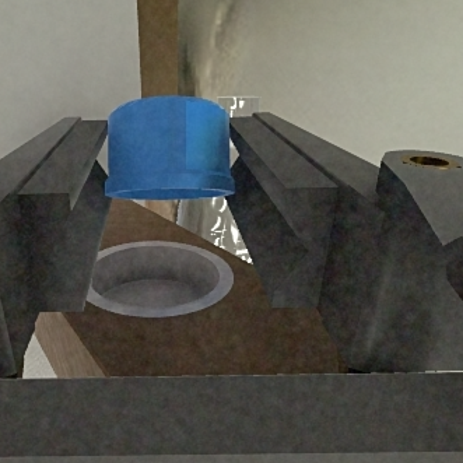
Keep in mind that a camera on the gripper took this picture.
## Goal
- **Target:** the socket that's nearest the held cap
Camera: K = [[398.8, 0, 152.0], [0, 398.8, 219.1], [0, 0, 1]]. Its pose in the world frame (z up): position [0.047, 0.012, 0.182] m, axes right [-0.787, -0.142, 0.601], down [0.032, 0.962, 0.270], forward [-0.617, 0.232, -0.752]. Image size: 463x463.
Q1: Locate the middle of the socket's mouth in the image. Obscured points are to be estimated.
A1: [153, 272]
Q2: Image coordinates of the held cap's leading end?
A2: [169, 194]
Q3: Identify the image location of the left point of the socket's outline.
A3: [88, 272]
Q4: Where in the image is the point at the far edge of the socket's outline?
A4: [154, 245]
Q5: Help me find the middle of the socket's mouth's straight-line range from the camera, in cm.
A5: 11.5 cm
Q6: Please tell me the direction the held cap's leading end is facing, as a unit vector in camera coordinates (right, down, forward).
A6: [0.01, 1.00, -0.03]
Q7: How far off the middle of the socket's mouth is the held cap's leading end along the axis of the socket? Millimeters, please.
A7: 24.3 mm
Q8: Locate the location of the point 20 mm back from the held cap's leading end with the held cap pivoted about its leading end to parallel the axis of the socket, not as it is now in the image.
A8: [169, 114]
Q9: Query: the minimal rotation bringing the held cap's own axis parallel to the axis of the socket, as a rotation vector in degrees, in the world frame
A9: [-17, -3, 13]
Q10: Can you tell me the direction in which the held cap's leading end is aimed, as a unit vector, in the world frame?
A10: [0.04, 0.95, 0.30]
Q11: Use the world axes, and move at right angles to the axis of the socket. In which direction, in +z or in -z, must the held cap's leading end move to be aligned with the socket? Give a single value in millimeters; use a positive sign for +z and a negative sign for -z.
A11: -5.8
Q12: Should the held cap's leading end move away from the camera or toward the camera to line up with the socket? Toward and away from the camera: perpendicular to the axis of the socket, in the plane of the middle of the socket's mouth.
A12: Away
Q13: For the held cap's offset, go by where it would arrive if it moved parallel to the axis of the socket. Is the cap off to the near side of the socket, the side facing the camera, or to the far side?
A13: near
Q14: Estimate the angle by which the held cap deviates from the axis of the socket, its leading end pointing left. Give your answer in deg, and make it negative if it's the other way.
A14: -1
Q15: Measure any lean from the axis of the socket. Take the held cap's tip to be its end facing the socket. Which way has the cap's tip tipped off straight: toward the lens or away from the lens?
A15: Toward the lens, by 22°.
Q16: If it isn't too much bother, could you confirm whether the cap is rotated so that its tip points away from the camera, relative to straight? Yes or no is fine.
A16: No
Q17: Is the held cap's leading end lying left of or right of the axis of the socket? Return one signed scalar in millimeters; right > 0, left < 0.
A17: 4.2
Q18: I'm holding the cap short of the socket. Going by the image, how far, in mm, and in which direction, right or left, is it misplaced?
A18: 4.2 mm, right
